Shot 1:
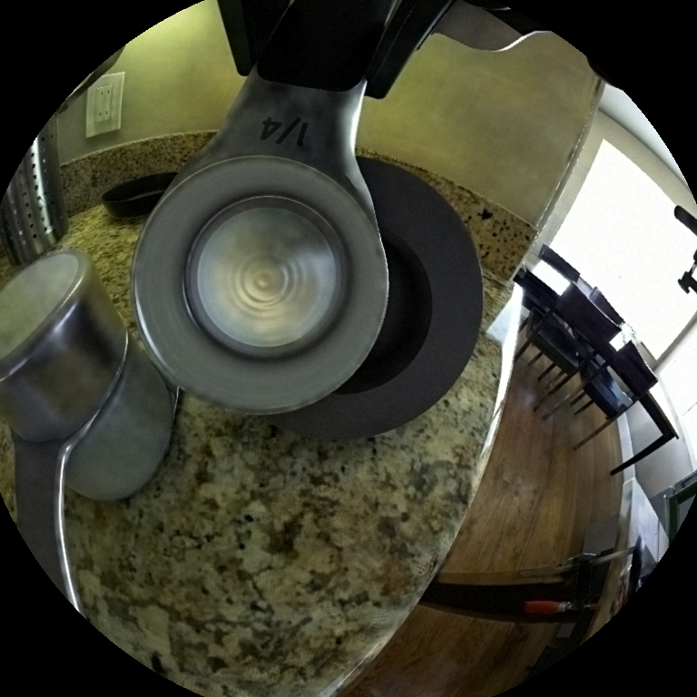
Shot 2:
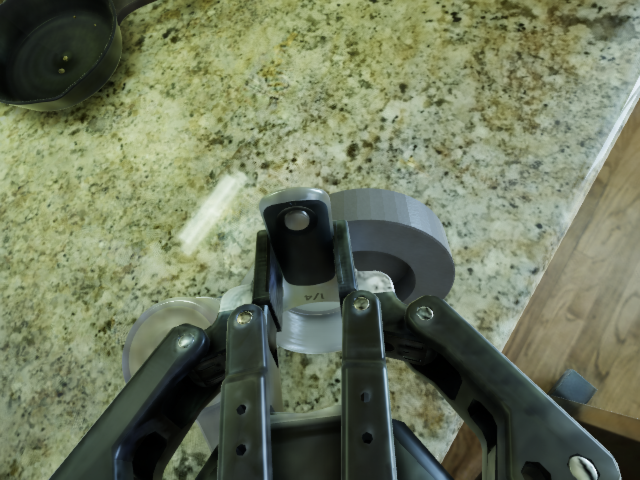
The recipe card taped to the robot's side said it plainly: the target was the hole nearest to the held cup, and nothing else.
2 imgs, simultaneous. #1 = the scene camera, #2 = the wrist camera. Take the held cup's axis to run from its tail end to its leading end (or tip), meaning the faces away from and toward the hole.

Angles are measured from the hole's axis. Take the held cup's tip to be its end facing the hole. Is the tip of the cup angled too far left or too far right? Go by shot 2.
Too far left

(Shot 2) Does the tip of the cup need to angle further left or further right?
Further right

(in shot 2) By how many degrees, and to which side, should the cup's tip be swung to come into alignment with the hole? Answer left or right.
6 degrees, right

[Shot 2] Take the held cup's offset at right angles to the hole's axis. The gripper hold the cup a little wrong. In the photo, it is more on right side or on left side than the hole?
Left side

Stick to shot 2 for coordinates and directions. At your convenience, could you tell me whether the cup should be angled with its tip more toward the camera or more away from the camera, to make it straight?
Away

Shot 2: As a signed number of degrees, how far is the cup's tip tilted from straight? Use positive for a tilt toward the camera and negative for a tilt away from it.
+2°

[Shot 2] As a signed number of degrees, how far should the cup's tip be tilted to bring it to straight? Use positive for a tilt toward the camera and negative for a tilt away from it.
-2°

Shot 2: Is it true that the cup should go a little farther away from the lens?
Yes

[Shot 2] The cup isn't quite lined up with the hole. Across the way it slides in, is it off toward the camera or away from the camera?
toward

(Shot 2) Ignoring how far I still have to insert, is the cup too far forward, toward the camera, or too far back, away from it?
It's too far forward.
